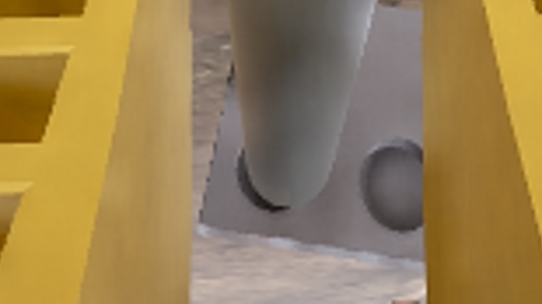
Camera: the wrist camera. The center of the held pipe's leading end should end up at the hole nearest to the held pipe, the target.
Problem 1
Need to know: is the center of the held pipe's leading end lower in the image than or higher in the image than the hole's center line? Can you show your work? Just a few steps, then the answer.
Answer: Leading end at x=289, y=155, hole at x=276, y=163
Gap along the axis ≈ 30.4 mm
Pushed straight in, it lands at x=283, y=181
Its miss has a component of 17.7 px down in the image
Scale that way ≈ 3.38 px/mm
Offset = 17.7 / 3.38 = 5.2 mm
Final answer: lower

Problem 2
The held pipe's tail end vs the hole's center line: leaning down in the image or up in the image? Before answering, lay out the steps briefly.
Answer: Leading end at x=289, y=155
50 mm back along its center line: x=293, y=105
If it were straight, that would be at x=303, y=97
The difference has a component of 7.8 px down in the image
At about 4.35 px/mm, that's 7.8 / 4.35 = 1.8 mm
Its tail end leans asin(1.8 / 50) = 2° that way, so its leading end points up in the image
Final answer: down

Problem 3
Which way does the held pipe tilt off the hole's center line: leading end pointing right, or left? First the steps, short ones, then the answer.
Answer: Leading end at x=289, y=155
50 mm back along its center line: x=293, y=105
If it were straight, that would be at x=303, y=97
The difference has a component of 10.0 px left
At about 4.22 px/mm, that's 10.0 / 4.22 = 2.4 mm
Its tail end leans asin(2.4 / 50) = 3° that way, so its leading end points right
Final answer: right
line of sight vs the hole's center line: 14°
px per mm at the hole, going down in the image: 3.3
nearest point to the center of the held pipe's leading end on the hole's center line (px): x=281, y=135
